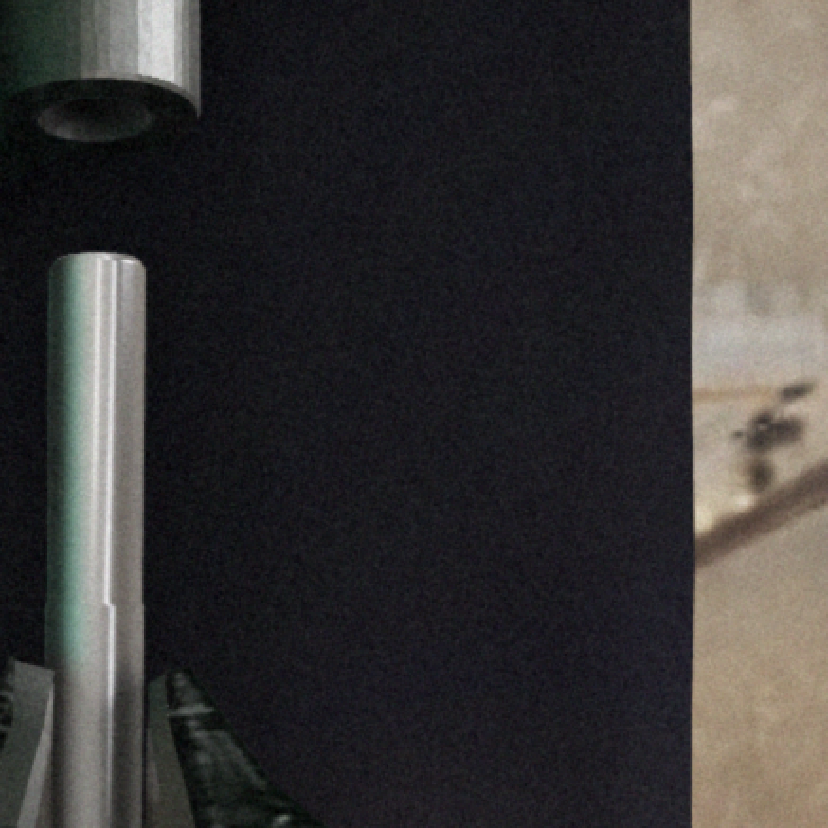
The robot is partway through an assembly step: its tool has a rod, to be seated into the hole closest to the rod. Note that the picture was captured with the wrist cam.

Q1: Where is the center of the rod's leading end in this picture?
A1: (97, 261)

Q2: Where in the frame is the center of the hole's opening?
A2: (94, 120)

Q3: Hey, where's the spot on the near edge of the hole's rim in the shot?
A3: (94, 97)

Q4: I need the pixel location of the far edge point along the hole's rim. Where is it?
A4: (94, 141)

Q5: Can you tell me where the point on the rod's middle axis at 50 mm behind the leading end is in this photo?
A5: (93, 747)

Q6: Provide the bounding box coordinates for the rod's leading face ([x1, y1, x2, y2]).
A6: [48, 250, 145, 271]

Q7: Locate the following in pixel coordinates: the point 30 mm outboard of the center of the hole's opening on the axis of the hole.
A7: (95, 409)

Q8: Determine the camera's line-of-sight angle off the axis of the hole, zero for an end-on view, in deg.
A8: 69°

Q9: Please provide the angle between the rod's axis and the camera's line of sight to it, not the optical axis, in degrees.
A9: 78°

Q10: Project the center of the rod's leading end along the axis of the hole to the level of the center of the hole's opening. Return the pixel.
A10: (96, 107)

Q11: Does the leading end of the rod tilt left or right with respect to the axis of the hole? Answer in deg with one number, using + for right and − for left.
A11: +1

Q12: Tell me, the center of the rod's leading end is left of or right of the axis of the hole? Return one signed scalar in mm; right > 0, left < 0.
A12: +0.2

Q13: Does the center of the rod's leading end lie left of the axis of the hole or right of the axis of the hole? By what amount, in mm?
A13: Right, 0.2 mm

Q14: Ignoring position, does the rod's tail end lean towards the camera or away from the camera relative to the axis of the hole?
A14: Away

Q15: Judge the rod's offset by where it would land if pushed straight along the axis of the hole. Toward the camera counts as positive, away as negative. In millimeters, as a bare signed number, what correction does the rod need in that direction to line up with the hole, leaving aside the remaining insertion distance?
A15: -3.5
